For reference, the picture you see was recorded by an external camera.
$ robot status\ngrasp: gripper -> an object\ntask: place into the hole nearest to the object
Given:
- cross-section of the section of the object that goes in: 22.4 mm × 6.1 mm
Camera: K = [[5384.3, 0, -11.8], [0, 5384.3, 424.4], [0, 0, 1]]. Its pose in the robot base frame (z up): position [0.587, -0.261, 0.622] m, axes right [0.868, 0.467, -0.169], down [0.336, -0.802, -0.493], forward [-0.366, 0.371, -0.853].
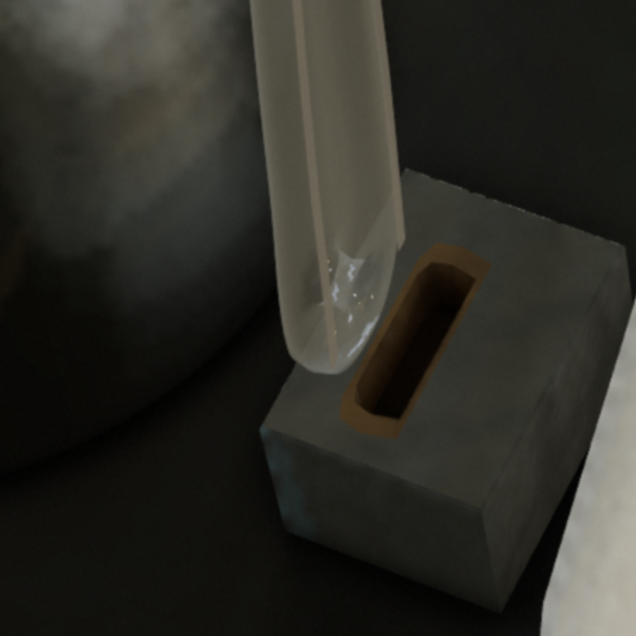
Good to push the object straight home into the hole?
No. Tilt the object's top 4° left and 4° closer to the camera, pivoting on its leading end. Move the object 7.6 mm right and 11.6 mm farther from the camera. Then slide it straight in.

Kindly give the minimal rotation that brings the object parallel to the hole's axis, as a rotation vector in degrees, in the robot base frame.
[5, -1, 0]

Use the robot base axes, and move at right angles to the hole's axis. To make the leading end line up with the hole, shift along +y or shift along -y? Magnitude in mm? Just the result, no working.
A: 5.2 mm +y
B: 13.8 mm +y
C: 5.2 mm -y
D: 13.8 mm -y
B

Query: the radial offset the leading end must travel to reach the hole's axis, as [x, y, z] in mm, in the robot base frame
[-0.8, 13.8, 0.0]

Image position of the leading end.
[349, 340]

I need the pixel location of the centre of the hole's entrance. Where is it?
[412, 339]

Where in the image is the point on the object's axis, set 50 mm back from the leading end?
[324, 88]

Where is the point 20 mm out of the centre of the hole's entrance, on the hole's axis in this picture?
[396, 256]

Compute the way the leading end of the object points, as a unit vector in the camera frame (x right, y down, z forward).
[0.11, 0.56, 0.82]

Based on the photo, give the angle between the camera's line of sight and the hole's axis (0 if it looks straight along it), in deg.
31°

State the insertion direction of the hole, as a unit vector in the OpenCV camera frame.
[0.17, 0.49, 0.85]

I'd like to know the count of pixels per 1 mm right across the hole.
8.0

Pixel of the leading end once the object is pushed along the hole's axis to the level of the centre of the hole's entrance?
[369, 429]
